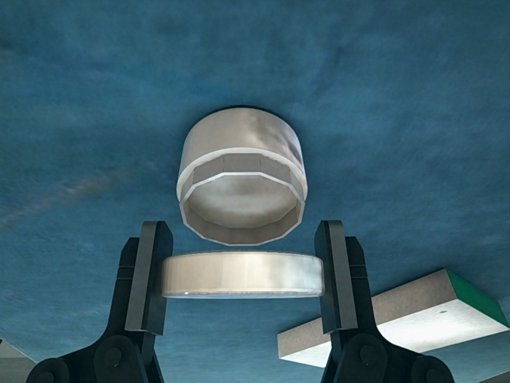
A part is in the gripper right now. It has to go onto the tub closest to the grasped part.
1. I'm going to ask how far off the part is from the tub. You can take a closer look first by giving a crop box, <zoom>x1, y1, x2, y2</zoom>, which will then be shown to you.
<zoom>120, 103, 400, 383</zoom>
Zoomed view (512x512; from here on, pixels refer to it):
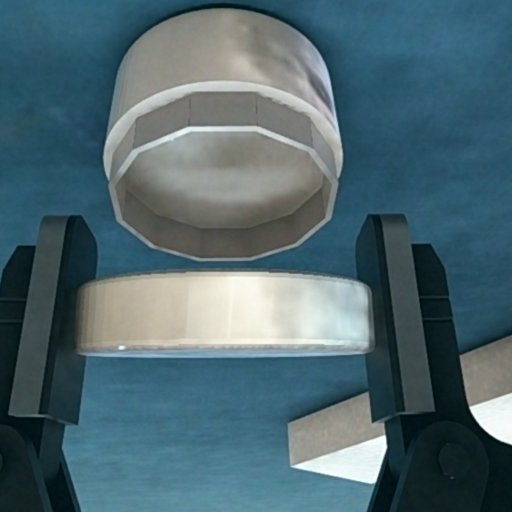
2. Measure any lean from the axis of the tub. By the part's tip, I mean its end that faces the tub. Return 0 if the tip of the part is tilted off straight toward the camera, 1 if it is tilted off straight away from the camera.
0
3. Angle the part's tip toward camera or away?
away
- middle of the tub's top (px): (224, 202)
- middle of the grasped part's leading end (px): (225, 289)
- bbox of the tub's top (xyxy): [107, 125, 336, 261]
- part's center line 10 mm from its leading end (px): (225, 340)
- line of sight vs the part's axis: 83 deg
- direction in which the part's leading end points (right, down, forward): [-0.01, -0.95, 0.32]
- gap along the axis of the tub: 22 mm
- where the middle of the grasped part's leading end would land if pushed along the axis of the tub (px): (224, 200)
